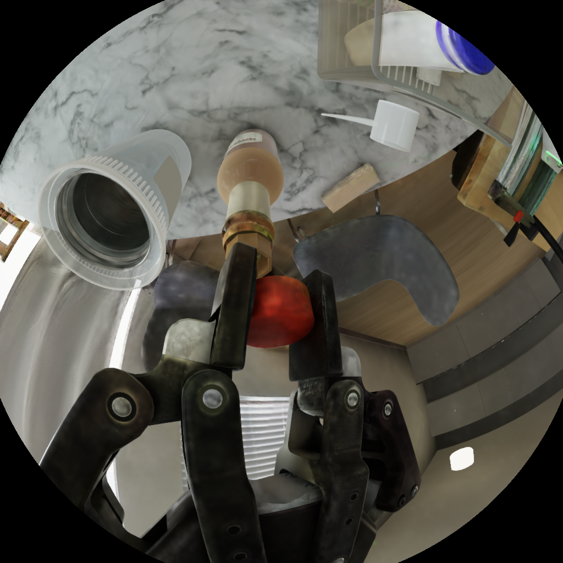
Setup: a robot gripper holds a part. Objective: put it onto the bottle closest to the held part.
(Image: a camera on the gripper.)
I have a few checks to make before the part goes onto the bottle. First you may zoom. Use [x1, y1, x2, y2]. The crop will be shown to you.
[170, 200, 350, 380]
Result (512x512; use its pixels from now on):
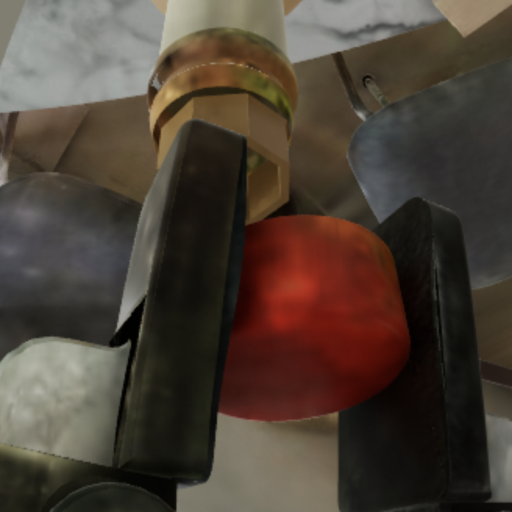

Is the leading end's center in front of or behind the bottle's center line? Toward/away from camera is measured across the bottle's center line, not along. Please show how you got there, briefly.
Leading end at (290, 284), bottle at (225, 186)
Gap along the axis ≈ 21.4 mm
Pushed straight on, it lands at (279, 160)
Its miss has a component of 23.5 px toward the viewer
Scale that way ≈ 4.66 px/mm
Offset = 23.5 / 4.66 = 5.0 mm
Final answer: In front

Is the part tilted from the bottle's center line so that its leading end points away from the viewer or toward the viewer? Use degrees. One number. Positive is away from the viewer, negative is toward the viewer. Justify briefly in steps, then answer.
Leading end at (290, 284)
10 mm back along its center line: (300, 351)
If it were straight, that would be at (297, 357)
The difference has a component of 4.8 px toward the viewer
At about 3.9 px/mm, that's 4.8 / 3.9 = 1.2 mm
Its tail end leans asin(1.2 / 10) = 7° that way, so its leading end points away from the viewer
Final answer: 7

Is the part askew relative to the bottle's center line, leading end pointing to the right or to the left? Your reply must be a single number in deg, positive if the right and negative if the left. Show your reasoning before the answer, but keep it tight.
Leading end at (290, 284)
10 mm back along its center line: (300, 351)
If it were straight, that would be at (297, 357)
The difference has a component of 2.8 px to the right
At about 8.79 px/mm, that's 2.8 / 8.79 = 0.3 mm
Its tail end leans asin(0.3 / 10) = 2° that way, so its leading end points to the left
Final answer: -2
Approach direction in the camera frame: [-0.10, -0.79, 0.61]
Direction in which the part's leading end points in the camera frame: [-0.14, -0.70, 0.70]
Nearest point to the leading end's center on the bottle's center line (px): (226, 308)
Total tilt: 7°
